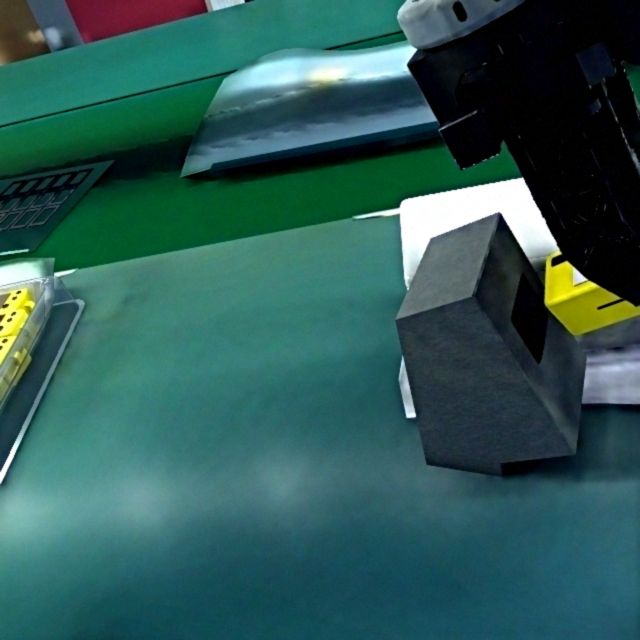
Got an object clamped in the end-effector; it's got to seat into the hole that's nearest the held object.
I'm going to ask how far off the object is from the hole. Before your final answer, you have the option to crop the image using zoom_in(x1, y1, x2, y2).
zoom_in(420, 210, 620, 410)
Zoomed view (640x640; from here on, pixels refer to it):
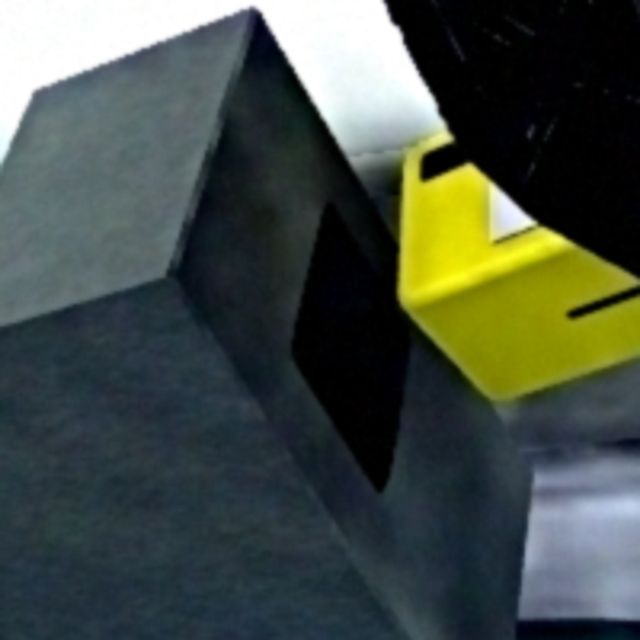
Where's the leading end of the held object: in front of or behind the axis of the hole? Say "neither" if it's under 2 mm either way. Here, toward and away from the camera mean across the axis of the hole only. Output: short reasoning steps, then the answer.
Leading end at [443, 277], hole at [355, 345]
Gap along the axis ≈ 8.4 mm
Pushed straight in, it lands at [374, 296]
Its miss has a component of 32.3 px away from the viewer
Scale that way ≈ 3.29 px/mm
Offset = 32.3 / 3.29 = 9.8 mm
Answer: Behind
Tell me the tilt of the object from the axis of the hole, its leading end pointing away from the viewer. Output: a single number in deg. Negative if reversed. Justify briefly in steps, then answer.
Leading end at [443, 277]
10 mm back along its center line: [525, 245]
If it were straight, that would be at [530, 253]
The difference has a component of 1.7 px toward the viewer
At about 2.81 px/mm, that's 1.7 / 2.81 = 0.6 mm
Its rear end leans asin(0.6 / 10) = 3° that way, so its leading end points away from the viewer
Answer: +3
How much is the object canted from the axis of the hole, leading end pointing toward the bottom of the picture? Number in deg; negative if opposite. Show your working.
Leading end at [443, 277]
10 mm back along its center line: [525, 245]
If it were straight, that would be at [530, 253]
The difference has a component of 8.7 px toward the top of the picture
At about 8.96 px/mm, that's 8.7 / 8.96 = 1.0 mm
Its rear end leans asin(1.0 / 10) = 6° that way, so its leading end points toward the bottom of the picture
Answer: +6
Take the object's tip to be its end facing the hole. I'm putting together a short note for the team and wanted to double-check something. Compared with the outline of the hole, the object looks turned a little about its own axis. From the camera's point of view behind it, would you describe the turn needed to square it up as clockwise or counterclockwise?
Clockwise
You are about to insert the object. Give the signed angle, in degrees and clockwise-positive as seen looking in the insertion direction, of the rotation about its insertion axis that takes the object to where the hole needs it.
+9°
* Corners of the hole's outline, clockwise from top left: [327, 193], [415, 340], [384, 504], [287, 352]
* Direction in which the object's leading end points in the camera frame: [-0.67, 0.33, 0.67]
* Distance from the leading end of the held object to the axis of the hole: 11.0 mm
